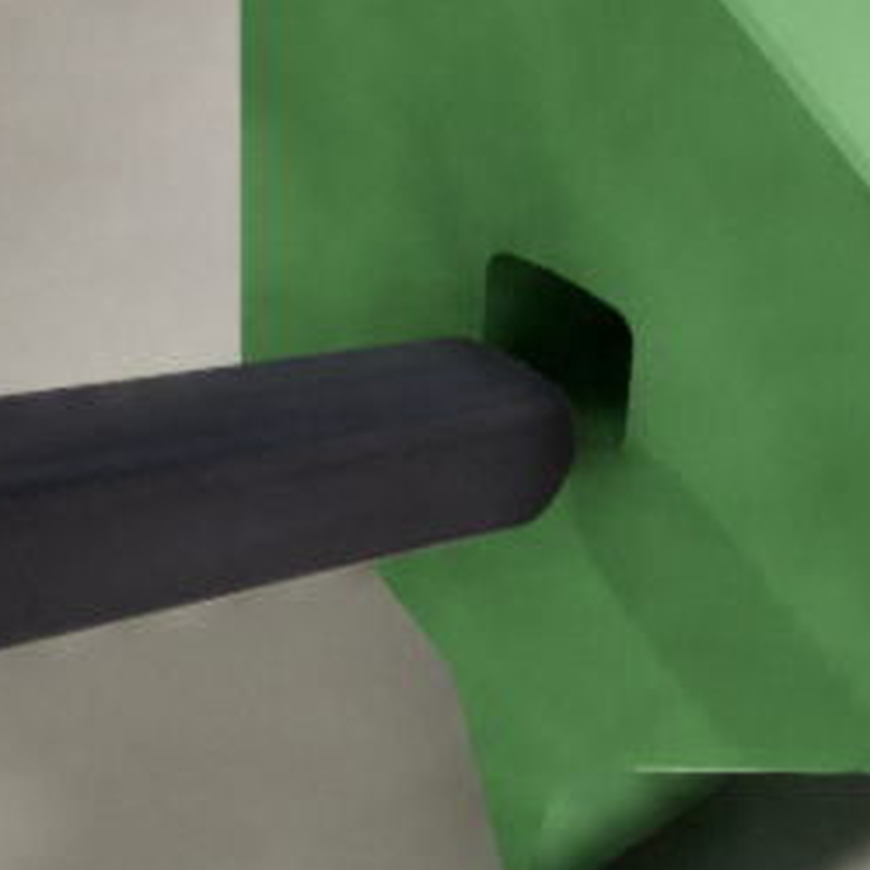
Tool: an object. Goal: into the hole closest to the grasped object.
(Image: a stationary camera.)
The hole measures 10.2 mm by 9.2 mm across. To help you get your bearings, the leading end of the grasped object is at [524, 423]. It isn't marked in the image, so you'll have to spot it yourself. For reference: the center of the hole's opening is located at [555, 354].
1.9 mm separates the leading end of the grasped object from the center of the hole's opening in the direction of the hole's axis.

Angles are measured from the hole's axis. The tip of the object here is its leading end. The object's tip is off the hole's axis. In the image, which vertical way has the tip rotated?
Down

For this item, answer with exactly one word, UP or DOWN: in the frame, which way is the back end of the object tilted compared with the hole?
UP

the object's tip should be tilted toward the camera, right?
yes

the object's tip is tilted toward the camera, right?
no

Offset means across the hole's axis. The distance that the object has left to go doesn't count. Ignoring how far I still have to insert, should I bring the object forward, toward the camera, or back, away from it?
I should bring it forward.

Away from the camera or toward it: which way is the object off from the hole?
away

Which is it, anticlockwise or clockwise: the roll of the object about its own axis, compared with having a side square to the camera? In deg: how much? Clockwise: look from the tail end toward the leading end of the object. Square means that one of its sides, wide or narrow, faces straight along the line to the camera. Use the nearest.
clockwise, 32°
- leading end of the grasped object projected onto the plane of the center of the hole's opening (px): [552, 411]
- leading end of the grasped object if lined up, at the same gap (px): [527, 365]
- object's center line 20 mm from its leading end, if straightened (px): [172, 572]
